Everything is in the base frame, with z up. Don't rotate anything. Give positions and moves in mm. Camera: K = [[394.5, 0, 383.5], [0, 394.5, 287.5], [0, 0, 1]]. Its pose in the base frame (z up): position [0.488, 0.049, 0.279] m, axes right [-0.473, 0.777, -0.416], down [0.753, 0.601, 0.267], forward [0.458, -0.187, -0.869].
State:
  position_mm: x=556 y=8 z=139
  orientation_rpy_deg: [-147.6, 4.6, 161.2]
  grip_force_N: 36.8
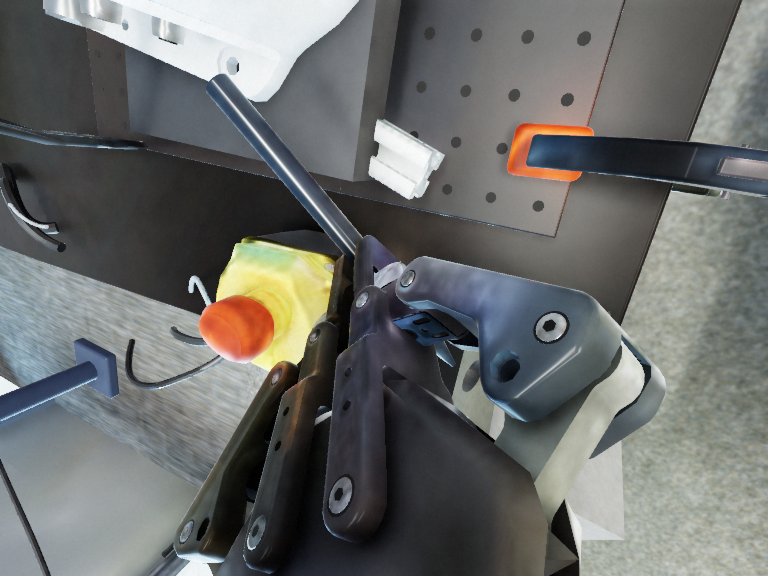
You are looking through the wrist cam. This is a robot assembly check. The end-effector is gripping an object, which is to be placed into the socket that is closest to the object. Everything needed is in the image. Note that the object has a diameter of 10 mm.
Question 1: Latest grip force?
36.8 N
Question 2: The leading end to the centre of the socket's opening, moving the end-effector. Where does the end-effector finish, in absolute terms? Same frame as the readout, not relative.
x=556 y=17 z=136
